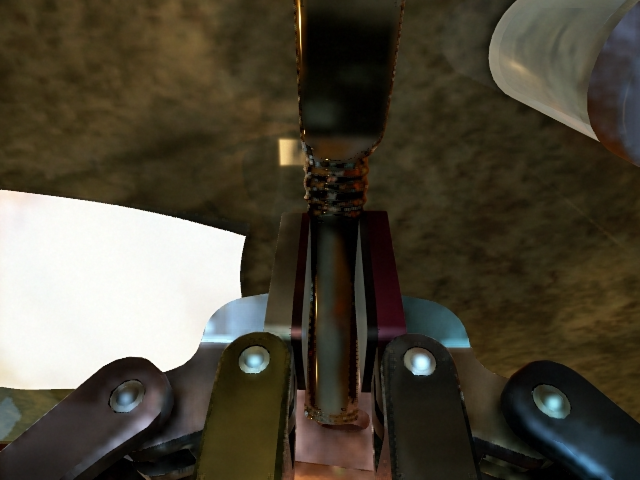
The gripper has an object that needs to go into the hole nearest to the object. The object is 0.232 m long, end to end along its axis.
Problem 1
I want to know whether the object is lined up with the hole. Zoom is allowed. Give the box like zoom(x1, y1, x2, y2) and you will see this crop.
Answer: zoom(230, 290, 420, 480)
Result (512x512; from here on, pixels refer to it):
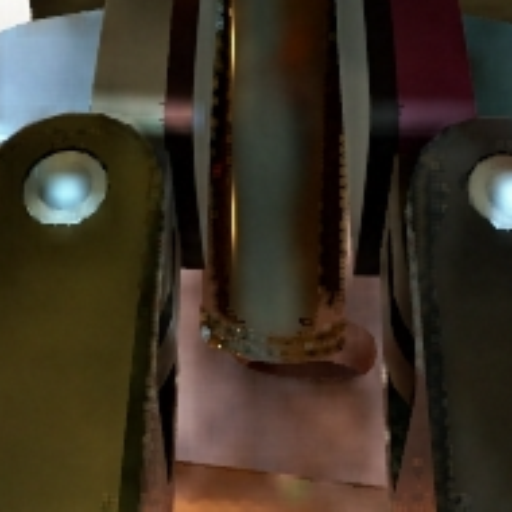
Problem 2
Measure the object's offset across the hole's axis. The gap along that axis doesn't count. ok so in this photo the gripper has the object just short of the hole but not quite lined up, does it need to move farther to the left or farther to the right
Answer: farther to the right
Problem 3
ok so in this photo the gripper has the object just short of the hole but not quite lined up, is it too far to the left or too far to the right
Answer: too far to the left
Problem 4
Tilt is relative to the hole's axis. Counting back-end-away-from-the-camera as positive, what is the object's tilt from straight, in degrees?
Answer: 11 degrees
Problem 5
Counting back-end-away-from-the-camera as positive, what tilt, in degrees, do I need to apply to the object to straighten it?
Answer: -11 degrees
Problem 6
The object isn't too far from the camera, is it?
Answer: No, it isn't.
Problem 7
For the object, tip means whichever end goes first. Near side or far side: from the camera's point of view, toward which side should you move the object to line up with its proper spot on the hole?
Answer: Far side
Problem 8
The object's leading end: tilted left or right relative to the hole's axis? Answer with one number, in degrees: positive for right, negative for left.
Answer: -1
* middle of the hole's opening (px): (303,345)
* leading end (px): (272,338)
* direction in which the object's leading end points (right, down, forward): [0.01, 0.79, 0.61]
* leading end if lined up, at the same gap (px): (303,322)
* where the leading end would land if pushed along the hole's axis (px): (273,361)
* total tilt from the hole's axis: 11 degrees
